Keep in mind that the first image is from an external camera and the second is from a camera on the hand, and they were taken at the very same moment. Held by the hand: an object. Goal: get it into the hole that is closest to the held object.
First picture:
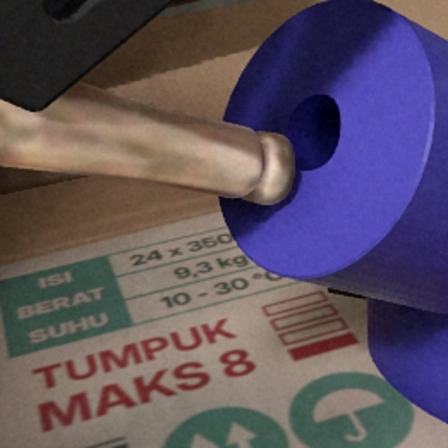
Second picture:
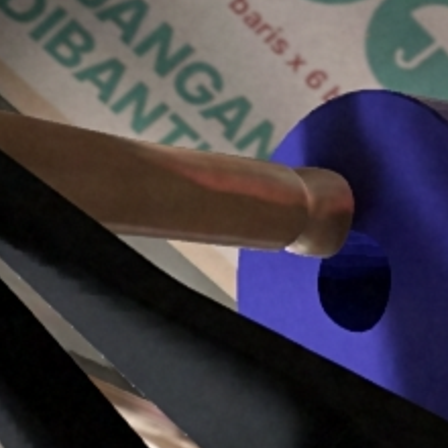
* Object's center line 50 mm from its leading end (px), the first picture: [70, 127]
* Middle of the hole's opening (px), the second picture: [353, 281]
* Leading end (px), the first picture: [273, 169]
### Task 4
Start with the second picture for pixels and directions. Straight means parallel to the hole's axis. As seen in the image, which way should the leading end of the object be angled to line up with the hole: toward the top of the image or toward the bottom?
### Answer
top
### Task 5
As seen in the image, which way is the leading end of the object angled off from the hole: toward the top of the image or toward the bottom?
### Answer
bottom
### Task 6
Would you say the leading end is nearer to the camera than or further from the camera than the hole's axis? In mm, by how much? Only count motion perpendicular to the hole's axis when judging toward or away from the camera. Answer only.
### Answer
Further, 4.6 mm
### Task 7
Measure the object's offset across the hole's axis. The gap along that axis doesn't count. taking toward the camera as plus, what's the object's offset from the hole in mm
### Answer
-4.6 mm
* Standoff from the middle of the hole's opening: 2.2 mm
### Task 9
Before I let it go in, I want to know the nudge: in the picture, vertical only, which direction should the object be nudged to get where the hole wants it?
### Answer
Down
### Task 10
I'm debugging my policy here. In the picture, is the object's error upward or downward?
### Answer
Upward
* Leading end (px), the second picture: [325, 213]
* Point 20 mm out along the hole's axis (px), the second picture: [251, 278]
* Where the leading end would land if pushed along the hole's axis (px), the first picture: [280, 172]
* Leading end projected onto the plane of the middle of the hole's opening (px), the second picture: [336, 214]
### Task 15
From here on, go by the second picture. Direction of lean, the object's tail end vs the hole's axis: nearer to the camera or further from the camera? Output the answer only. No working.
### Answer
Further
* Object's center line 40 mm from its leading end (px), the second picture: [95, 182]
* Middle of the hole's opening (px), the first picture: [312, 132]
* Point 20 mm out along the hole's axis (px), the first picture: [244, 105]
